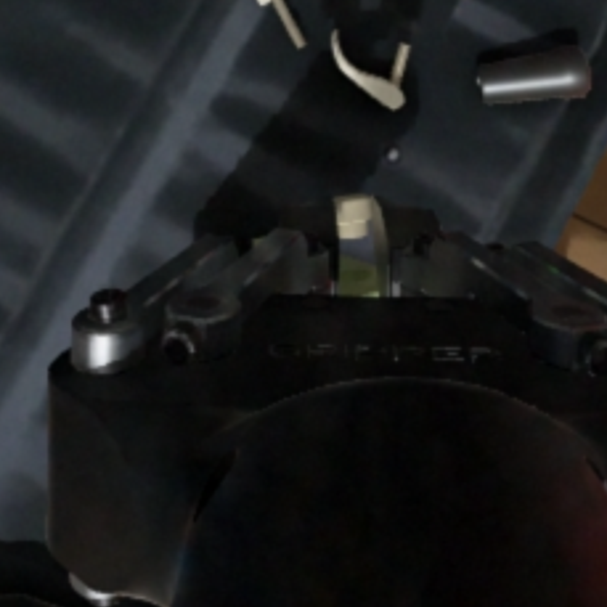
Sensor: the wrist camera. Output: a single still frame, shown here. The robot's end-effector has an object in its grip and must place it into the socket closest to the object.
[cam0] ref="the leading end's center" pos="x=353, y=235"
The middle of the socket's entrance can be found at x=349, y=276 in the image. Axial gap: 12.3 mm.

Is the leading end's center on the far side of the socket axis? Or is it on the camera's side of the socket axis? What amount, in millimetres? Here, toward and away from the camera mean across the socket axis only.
Can't tell exactly from this view: probably between 10.0 mm to the camera's side and 3.0 mm to the far side. I'd look again from closer, or from another side.
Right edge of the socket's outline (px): x=373, y=273
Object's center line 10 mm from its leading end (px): x=349, y=197
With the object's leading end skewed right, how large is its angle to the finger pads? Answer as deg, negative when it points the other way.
7
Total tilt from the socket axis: 2 deg
